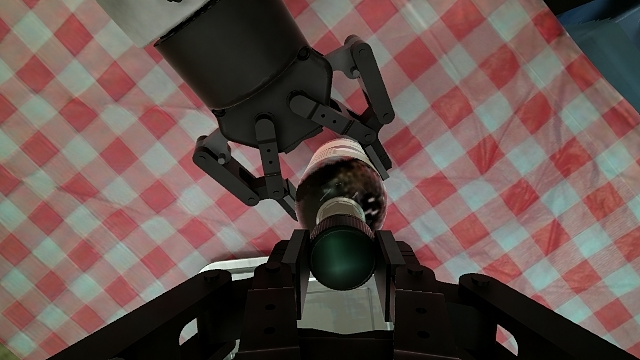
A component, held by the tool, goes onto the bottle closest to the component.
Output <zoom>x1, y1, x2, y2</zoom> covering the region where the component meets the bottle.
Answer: <zoom>250, 160, 390, 300</zoom>
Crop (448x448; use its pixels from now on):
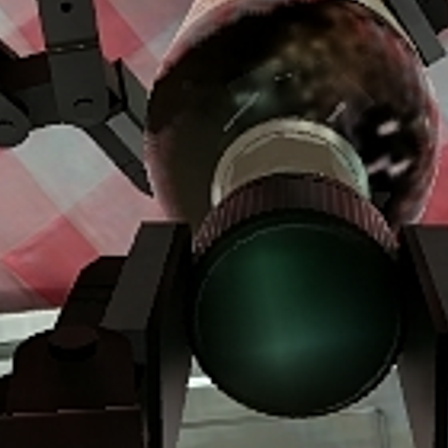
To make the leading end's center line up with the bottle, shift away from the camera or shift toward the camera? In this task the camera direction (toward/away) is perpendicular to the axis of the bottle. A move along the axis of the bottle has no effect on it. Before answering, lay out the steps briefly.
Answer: Leading end at [294, 269], bottle at [290, 225]
Gap along the axis ≈ 29.2 mm
Pushed straight on, it lands at [293, 201]
Its miss has a component of 24.1 px toward the camera
Scale that way ≈ 5.59 px/mm
Offset = 24.1 / 5.59 = 4.3 mm
Answer: Away
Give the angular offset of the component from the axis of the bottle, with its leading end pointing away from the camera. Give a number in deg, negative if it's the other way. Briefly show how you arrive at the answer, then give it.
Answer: Leading end at [294, 269]
10 mm back along its center line: [295, 297]
If it were straight, that would be at [295, 298]
The difference has a component of 1.1 px toward the camera
At about 6.89 px/mm, that's 1.1 / 6.89 = 0.2 mm
Its back end leans asin(0.2 / 10) = 1° that way, so its leading end points away from the camera
Answer: 1
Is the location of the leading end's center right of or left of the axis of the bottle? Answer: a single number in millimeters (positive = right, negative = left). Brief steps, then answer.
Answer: Leading end at [294, 269], bottle at [290, 225]
Gap along the axis ≈ 29.2 mm
Pushed straight on, it lands at [293, 201]
Its miss has a component of 3.3 px right
Scale that way ≈ 5.91 px/mm
Offset = 3.3 / 5.91 = 0.6 mm
Answer: 0.6
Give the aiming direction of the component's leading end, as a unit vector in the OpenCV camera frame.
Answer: [0.05, -0.20, 0.98]
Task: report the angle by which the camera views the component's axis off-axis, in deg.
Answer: 22
